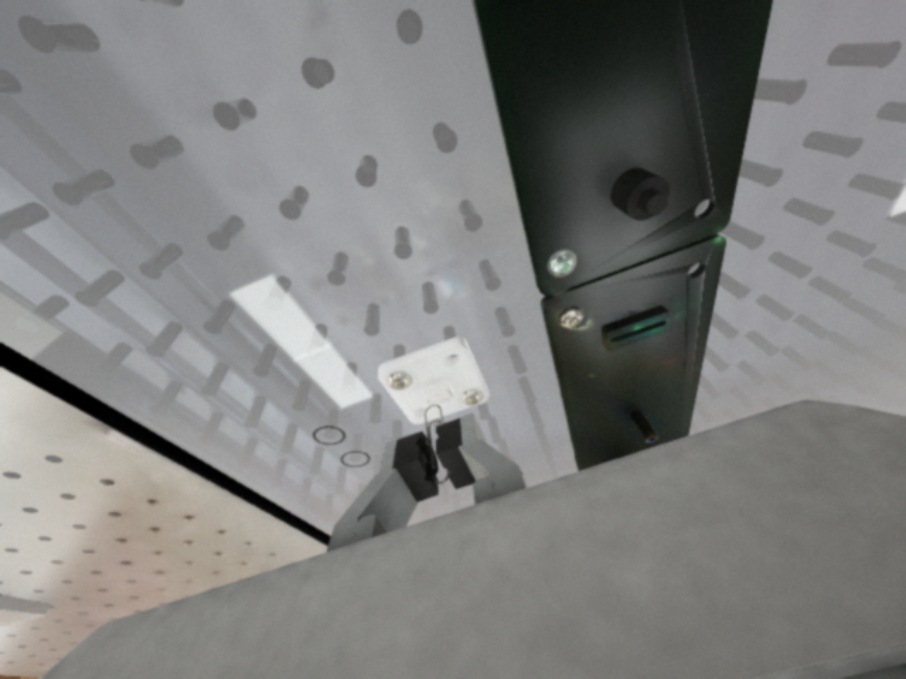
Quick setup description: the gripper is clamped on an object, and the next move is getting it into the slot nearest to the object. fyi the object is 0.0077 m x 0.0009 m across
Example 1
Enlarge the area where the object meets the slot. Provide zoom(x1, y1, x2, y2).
zoom(360, 330, 510, 480)
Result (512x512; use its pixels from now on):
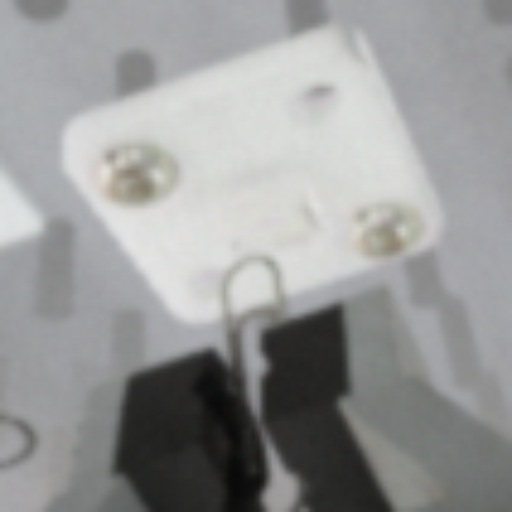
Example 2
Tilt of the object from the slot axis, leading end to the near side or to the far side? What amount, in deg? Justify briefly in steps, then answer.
Leading end at (247, 257)
30 mm back along its center line: (278, 483)
If it were straight, that would be at (271, 481)
The difference has a component of 3.5 px to the far side
At about 5.0 px/mm, that's 3.5 / 5.0 = 0.7 mm
Its back end leans asin(0.7 / 30) = 1° that way, so its leading end points to the near side
=> 1° to the near side
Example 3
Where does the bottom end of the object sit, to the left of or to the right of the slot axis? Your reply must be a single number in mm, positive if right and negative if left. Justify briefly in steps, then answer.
Leading end at (247, 257), slot at (271, 237)
Gap along the axis ≈ 2.5 mm
Pushed straight in, it lands at (245, 242)
Its miss has a component of 26.5 px left
Scale that way ≈ 7.97 px/mm
Offset = 26.5 / 7.97 = 3.3 mm
=> -3.3
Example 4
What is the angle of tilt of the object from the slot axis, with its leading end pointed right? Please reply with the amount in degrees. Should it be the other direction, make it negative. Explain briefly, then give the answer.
Leading end at (247, 257)
30 mm back along its center line: (278, 483)
If it were straight, that would be at (271, 481)
The difference has a component of 6.8 px right
At about 9.59 px/mm, that's 6.8 / 9.59 = 0.7 mm
Its back end leans asin(0.7 / 30) = 1° that way, so its leading end points left
=> -1
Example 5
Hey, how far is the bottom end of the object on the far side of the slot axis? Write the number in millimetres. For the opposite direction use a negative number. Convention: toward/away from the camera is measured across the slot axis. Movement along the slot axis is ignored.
0.3
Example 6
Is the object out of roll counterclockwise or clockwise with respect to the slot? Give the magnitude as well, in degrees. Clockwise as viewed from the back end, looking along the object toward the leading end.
Can't tell exactly from this view: probably between 9° clockwise and 20° counterclockwise. I'd look again from closer, or from another side.
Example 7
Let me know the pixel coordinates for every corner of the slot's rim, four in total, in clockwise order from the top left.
(232, 244), (304, 219), (310, 230), (238, 254)
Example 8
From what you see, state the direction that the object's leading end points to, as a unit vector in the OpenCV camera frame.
[-0.16, -0.65, 0.75]
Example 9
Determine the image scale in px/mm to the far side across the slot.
5.2
